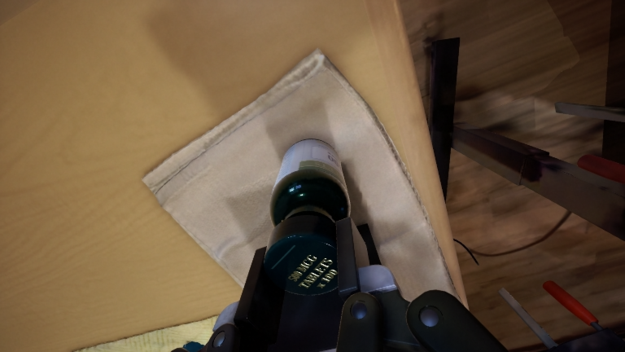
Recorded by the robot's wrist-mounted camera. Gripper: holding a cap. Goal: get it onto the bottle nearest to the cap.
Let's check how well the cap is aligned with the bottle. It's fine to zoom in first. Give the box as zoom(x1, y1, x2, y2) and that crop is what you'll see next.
zoom(230, 180, 350, 300)
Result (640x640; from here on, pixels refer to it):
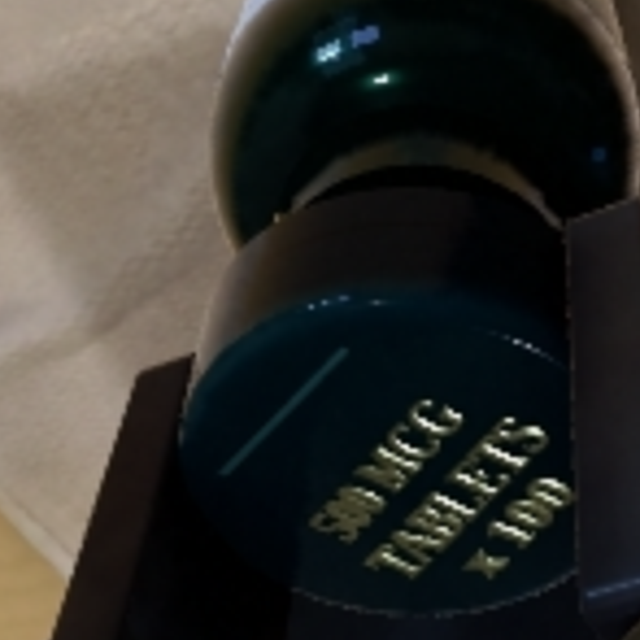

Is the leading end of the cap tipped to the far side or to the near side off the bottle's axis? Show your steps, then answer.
If it were straight, the cap would be seen about 40° from end-on
It's seen about 46° from end-on
Its back end leans 46 - 40 = 6° to the far side, so its leading end points to the near side
Answer: Near side

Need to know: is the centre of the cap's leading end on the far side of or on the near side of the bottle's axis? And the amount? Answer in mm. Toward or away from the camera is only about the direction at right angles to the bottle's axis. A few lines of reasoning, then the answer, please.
Leading end at (416, 351), bottle at (419, 299)
Gap along the axis ≈ 5.5 mm
Pushed straight on, it lands at (418, 314)
Its miss has a component of 14.3 px to the far side
Scale that way ≈ 8.38 px/mm
Offset = 14.3 / 8.38 = 1.7 mm
Answer: Far side, 1.7 mm

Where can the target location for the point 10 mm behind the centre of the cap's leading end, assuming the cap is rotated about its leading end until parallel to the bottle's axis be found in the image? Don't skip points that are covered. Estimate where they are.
(413, 429)
